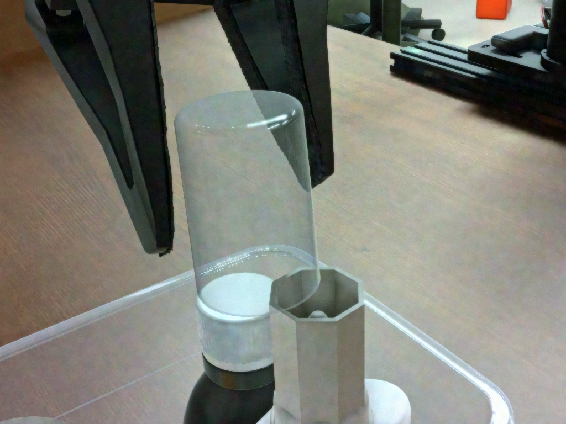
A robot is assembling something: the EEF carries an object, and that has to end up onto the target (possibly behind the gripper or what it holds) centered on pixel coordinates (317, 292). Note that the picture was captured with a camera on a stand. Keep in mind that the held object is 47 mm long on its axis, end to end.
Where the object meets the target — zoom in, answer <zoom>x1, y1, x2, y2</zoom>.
<zoom>70, 10, 410, 350</zoom>
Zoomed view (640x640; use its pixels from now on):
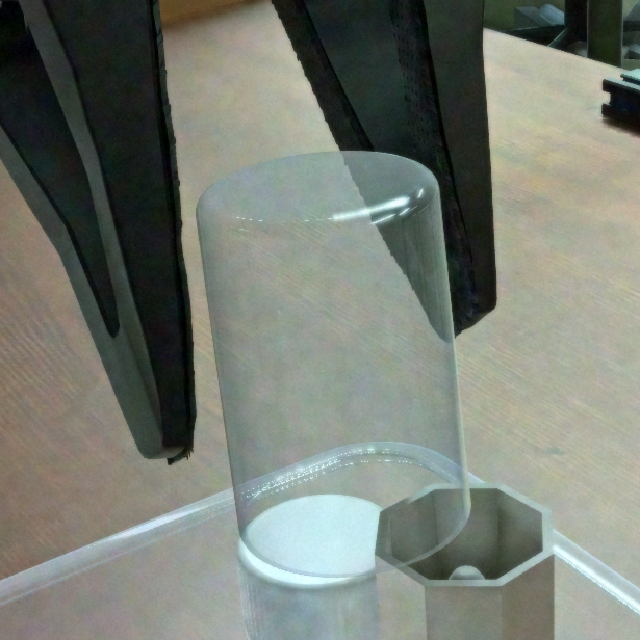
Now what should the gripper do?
Swing the object's rear end 4° to the near side, pivoting on its leading end. Shift the object 14.8 mm right. Then slide it straight on.
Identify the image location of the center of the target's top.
[464, 532]
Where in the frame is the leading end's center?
[354, 512]
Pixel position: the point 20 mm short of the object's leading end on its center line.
[339, 380]
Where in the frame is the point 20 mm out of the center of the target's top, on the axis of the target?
[460, 407]
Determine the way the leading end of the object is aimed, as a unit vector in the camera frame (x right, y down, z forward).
[0.09, 0.90, 0.44]
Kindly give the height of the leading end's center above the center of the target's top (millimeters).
4.6
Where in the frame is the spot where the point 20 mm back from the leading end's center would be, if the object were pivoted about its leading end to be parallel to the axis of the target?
[344, 385]
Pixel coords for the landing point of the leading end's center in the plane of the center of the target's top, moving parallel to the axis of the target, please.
[357, 540]
